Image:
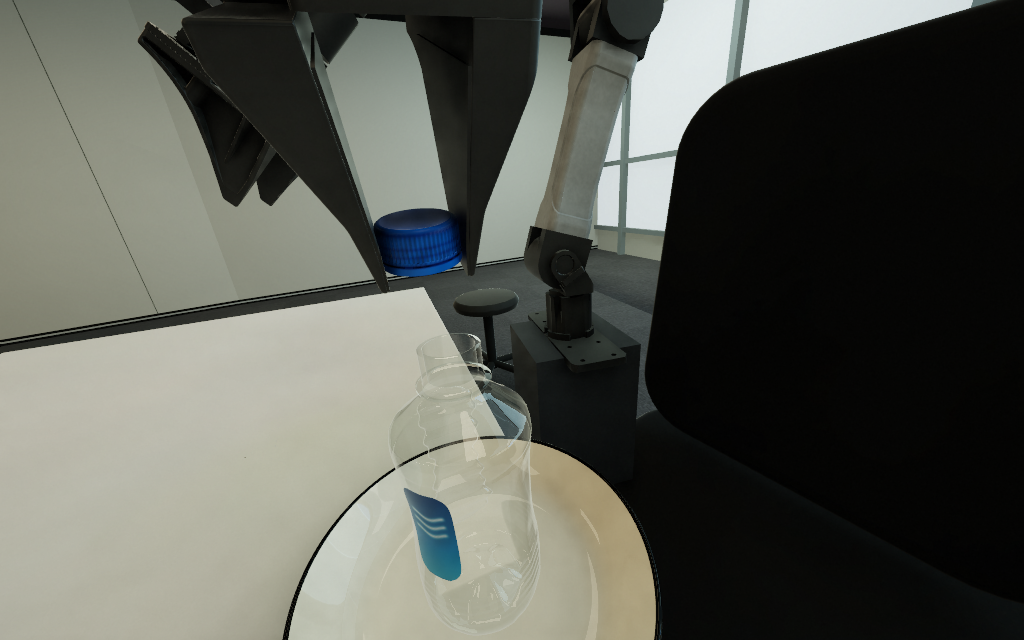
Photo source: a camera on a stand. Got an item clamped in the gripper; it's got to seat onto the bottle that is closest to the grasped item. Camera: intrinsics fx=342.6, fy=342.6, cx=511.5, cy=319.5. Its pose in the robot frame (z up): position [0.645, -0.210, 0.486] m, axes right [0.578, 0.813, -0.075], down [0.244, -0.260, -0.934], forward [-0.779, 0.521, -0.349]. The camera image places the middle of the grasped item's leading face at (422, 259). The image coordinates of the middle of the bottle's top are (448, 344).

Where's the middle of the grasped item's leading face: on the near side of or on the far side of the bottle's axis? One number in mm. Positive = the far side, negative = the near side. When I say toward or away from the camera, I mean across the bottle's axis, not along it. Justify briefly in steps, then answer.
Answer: Leading end at (422, 259), bottle at (448, 344)
Gap along the axis ≈ 34.9 mm
Pushed straight on, it lands at (435, 338)
Its miss has a component of 8.1 px to the far side
Scale that way ≈ 0.9 px/mm
Offset = 8.1 / 0.9 = 9.0 mm
Answer: 9.0
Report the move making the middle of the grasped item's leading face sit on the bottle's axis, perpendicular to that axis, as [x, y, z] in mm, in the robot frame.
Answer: [10.1, 1.2, 0.0]
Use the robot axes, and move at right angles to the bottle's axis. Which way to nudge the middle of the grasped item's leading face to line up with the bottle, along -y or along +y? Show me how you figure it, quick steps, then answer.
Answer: Move right ≈ 4.8 mm, along [0.36, 0.93, 0.00]
Move to the far side ≈ -9.0 mm, along [-0.93, 0.36, 0.00]
y: 4.8 × 0.93 + -9.0 × 0.36 = 1.2 mm
Answer: +y
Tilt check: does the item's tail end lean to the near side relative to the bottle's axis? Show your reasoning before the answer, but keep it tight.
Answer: If it were straight, the item would be seen about 81° from end-on
It's seen about 68° from end-on
Its tail end leans 81 - 68 = 13° to the near side, so its leading end points to the far side
Answer: yes
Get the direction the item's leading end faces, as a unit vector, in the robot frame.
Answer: [-0.20, 0.09, -0.98]
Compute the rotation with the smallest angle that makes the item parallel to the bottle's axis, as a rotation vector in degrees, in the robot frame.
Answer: [-5, -12, 0]
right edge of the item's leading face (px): (462, 254)
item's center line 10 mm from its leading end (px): (418, 235)
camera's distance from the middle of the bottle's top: 14.6 cm
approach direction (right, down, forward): [0.08, 0.93, 0.35]
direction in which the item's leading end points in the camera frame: [0.03, 0.84, 0.54]
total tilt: 13°
